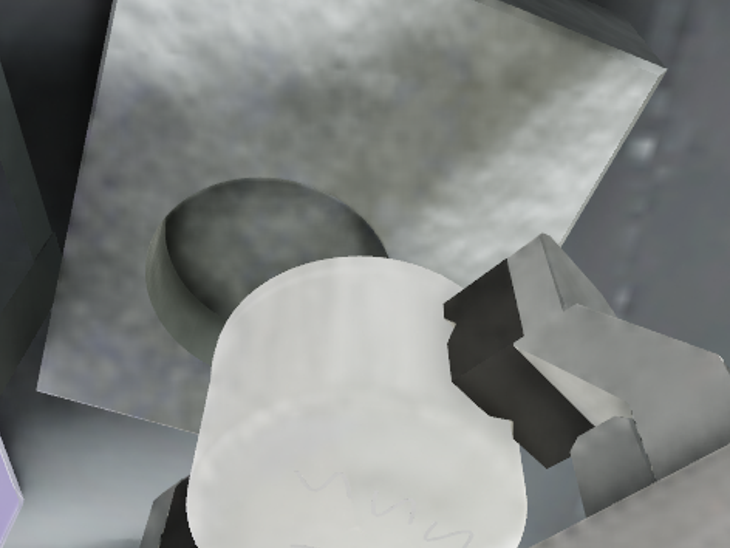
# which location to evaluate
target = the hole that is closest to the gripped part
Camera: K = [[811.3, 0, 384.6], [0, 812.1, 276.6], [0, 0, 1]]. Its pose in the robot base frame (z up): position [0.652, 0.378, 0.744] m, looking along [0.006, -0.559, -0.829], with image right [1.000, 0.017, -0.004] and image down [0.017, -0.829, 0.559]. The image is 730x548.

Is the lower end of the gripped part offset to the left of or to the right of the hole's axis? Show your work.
Leading end at (361, 378), hole at (270, 288)
Gap along the axis ≈ 35.0 mm
Pushed straight in, it lands at (367, 245)
Its miss has a component of 90.1 px right
Scale that way ≈ 5.65 px/mm
Offset = 90.1 / 5.65 = 15.9 mm
Answer: Right

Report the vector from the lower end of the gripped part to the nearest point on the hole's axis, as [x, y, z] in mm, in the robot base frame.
[-17.4, -9.5, 0.0]

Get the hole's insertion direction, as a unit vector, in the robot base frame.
[0.00, 0.00, -1.00]

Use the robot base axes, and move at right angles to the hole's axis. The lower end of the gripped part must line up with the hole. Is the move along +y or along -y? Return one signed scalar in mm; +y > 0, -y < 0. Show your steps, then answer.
Move right ≈ -16.0 mm, along [0.99, -0.14, 0.00]
Move to the far side ≈ 11.9 mm, along [-0.14, -0.99, 0.00]
y: -16.0 × -0.14 + 11.9 × -0.99 = -9.5 mm
Answer: -9.5

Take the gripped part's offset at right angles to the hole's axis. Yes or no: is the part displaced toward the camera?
Yes
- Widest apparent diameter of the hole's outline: 251 px
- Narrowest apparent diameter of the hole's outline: 202 px
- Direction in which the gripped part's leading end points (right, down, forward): [0.00, -0.56, 0.83]
